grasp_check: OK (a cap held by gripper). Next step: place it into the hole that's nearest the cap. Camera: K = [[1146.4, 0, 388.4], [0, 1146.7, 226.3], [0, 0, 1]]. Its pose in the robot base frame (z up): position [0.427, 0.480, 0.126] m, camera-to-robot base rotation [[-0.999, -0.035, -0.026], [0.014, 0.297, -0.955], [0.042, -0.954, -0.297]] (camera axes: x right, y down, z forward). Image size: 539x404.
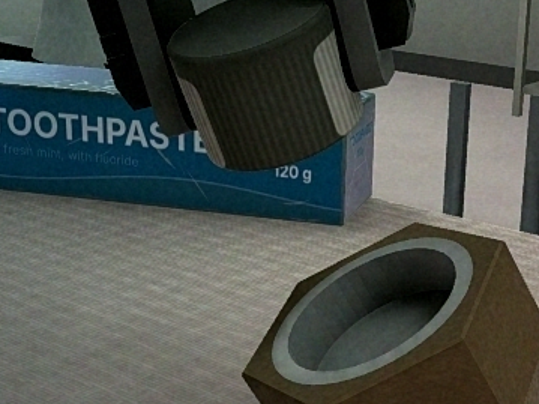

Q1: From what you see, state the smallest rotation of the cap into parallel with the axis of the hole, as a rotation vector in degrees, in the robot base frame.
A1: [3, 11, -4]
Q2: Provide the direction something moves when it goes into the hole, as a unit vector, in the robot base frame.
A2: [-0.48, -0.17, -0.86]
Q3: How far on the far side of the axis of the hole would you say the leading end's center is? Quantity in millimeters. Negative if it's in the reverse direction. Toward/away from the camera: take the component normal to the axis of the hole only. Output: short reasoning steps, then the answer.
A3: Leading end at (286, 130), hole at (370, 306)
Gap along the axis ≈ 33.6 mm
Pushed straight in, it lands at (366, 268)
Its miss has a component of 35.0 px away from the camera
Scale that way ≈ 2.36 px/mm
Offset = 35.0 / 2.36 = 14.8 mm
Final answer: 14.8
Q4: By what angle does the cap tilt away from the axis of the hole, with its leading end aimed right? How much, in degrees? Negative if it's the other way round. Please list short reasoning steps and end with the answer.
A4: Leading end at (286, 130)
20 mm back along its center line: (252, 33)
If it were straight, that would be at (233, 38)
The difference has a component of 18.9 px right
At about 5.56 px/mm, that's 18.9 / 5.56 = 3.4 mm
Its tail end leans asin(3.4 / 20) = 10° that way, so its leading end points left
Final answer: -10
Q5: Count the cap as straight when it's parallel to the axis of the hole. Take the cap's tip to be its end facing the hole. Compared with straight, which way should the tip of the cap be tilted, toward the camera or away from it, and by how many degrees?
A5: Toward the camera, 6°
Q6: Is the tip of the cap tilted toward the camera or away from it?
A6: away
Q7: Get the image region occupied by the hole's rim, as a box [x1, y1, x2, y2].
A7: [288, 248, 456, 371]
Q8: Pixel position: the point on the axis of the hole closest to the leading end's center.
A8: (285, 162)
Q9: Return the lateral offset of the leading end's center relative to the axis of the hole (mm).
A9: 15.1
